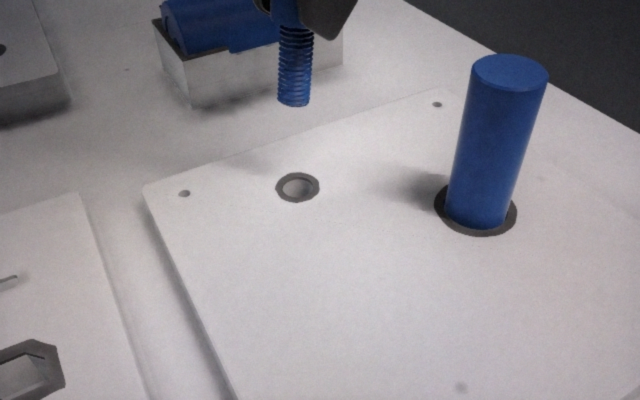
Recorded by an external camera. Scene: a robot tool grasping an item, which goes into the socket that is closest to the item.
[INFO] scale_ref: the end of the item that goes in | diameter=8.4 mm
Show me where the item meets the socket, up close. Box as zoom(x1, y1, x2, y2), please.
zoom(160, 0, 410, 250)
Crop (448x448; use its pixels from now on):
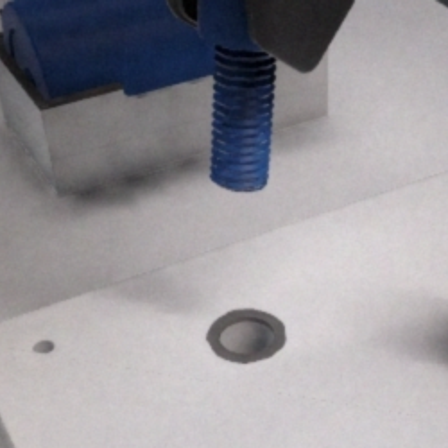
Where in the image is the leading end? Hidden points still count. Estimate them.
(239, 180)
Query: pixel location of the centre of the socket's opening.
(246, 335)
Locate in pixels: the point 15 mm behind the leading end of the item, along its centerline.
(245, 76)
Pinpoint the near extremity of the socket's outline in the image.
(247, 353)
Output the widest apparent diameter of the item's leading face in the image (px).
58
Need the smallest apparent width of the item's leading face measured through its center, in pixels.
25
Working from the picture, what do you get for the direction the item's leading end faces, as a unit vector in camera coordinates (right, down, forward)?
[-0.09, 0.81, 0.57]
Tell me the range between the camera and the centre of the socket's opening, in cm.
14.7 cm
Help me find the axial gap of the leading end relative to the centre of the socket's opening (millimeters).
26
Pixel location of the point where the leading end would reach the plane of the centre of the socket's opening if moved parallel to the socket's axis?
(247, 322)
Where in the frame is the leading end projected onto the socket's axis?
(238, 192)
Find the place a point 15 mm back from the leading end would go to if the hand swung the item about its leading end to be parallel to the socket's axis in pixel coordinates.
(233, 81)
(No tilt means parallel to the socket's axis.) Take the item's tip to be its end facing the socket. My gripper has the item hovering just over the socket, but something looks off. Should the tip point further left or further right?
Further right.
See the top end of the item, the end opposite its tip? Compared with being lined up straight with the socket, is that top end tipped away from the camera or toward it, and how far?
Away from the camera, 7 degrees.
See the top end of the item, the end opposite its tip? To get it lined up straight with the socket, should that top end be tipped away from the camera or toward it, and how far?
Toward the camera, 7 degrees.
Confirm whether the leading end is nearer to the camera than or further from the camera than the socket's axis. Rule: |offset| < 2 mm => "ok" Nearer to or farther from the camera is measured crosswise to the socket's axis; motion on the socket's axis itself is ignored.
Further
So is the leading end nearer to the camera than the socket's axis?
No
